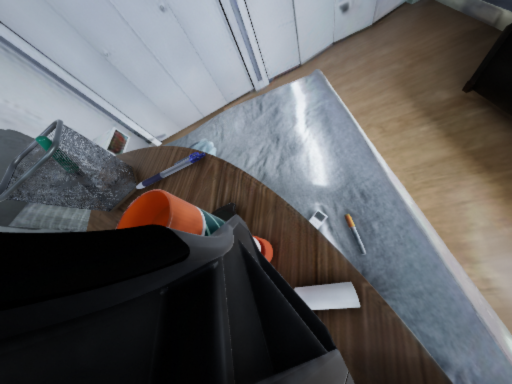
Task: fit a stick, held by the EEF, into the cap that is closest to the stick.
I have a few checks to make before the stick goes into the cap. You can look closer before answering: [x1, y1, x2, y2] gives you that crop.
[200, 190, 300, 290]
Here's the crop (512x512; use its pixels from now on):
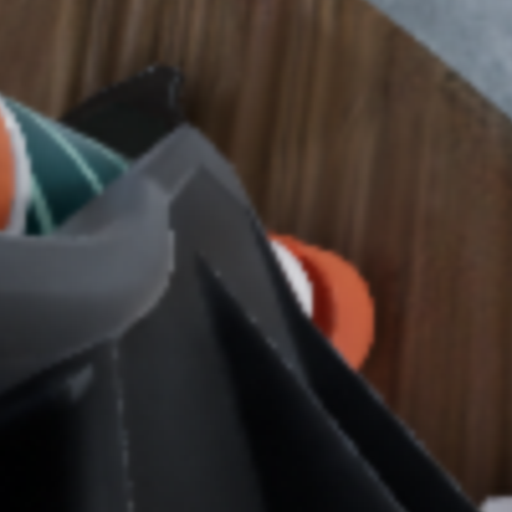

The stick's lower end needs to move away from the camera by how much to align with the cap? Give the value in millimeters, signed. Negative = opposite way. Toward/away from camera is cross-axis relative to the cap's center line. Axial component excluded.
-2.6

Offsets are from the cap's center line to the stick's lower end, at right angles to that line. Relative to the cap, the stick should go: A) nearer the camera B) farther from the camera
A

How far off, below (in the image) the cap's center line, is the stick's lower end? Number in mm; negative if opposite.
-0.7

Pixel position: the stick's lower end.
(247, 307)

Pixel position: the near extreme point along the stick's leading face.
(311, 315)

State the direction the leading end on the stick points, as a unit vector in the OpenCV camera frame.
[0.34, 0.41, 0.84]

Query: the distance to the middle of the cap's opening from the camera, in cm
14.6 cm

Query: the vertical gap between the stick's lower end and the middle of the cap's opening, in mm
1.6

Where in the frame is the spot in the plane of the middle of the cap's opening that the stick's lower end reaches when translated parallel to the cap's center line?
(250, 308)
